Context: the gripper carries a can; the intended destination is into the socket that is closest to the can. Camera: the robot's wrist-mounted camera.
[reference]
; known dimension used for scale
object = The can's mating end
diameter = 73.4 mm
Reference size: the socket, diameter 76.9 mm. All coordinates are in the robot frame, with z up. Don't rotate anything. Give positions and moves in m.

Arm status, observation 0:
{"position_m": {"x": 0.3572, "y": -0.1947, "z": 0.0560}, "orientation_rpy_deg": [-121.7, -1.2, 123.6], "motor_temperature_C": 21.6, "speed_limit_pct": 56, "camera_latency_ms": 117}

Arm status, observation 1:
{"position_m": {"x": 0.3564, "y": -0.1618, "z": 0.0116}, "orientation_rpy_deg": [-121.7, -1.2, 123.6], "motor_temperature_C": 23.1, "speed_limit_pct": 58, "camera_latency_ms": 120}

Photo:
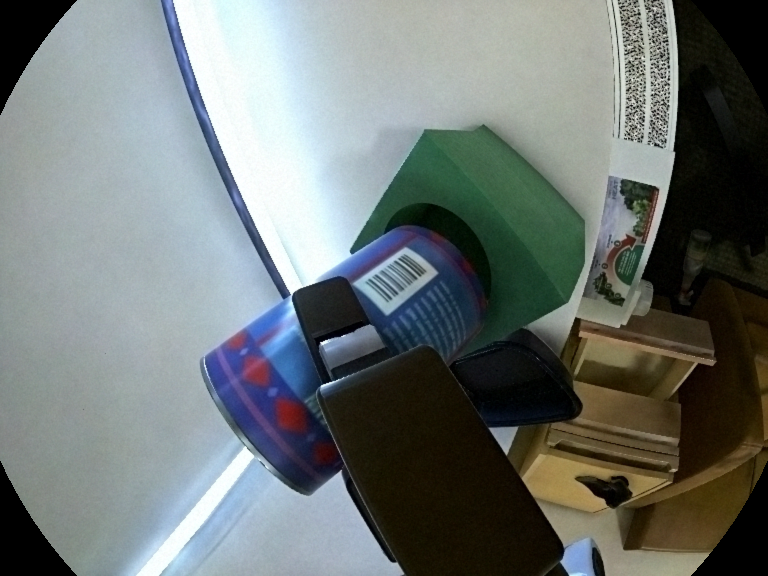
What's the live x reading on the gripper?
0.3564

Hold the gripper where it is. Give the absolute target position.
{"x": 0.3564, "y": -0.1618, "z": 0.0116}
